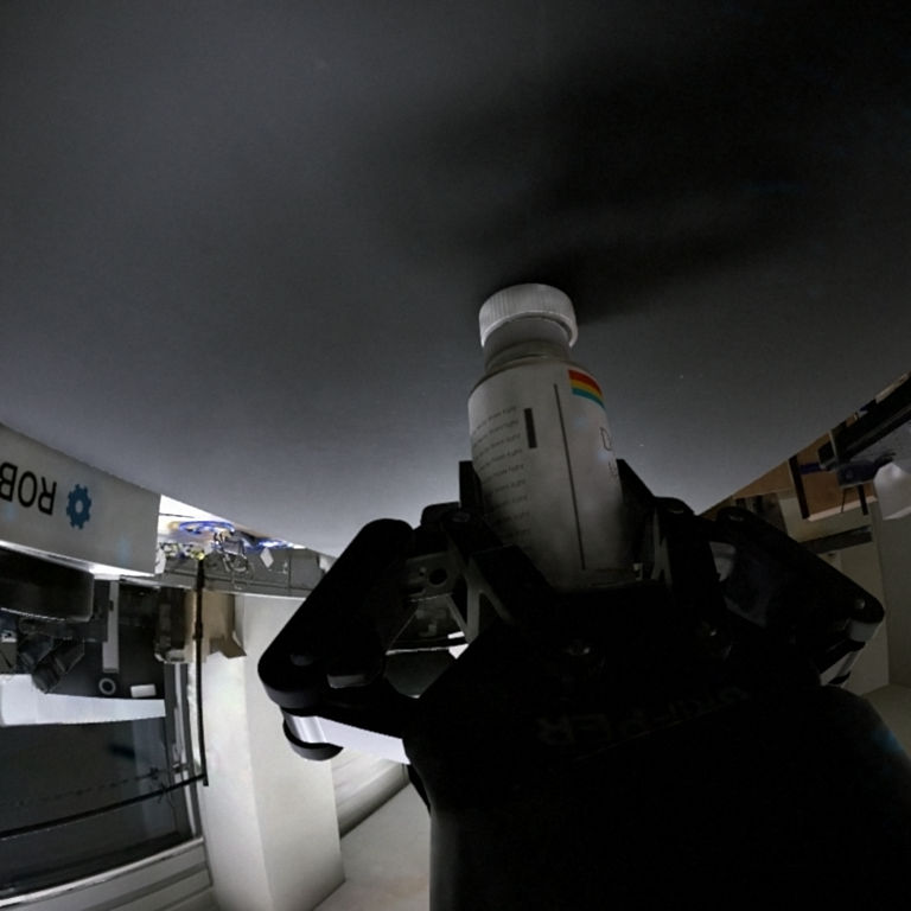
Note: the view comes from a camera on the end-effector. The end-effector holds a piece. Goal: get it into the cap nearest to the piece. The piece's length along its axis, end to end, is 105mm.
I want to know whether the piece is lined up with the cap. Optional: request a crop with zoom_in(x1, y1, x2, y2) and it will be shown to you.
zoom_in(350, 270, 750, 670)
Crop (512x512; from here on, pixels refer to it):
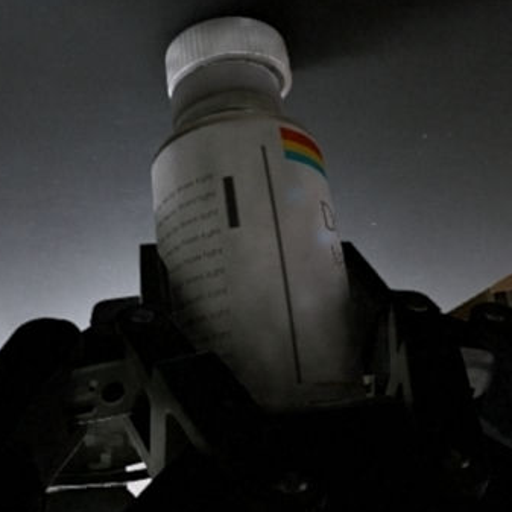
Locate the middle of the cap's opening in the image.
(230, 89)
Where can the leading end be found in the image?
(225, 96)
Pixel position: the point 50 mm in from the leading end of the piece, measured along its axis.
(247, 240)
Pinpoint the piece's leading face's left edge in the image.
(171, 105)
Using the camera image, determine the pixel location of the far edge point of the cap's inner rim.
(234, 116)
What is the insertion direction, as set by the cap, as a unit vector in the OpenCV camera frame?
[-0.05, -0.94, 0.33]
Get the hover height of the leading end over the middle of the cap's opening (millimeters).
3 mm
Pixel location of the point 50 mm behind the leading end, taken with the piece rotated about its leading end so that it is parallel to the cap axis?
(244, 247)
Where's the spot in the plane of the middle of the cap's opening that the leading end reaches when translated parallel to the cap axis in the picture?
(224, 89)
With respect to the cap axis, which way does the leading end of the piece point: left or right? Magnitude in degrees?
Left, 1°
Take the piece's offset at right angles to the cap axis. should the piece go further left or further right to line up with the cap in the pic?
further right
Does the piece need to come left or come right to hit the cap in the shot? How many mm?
Right, 2 mm
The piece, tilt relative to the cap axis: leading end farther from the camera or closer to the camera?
Farther
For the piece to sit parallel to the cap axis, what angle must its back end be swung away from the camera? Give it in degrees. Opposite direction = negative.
6
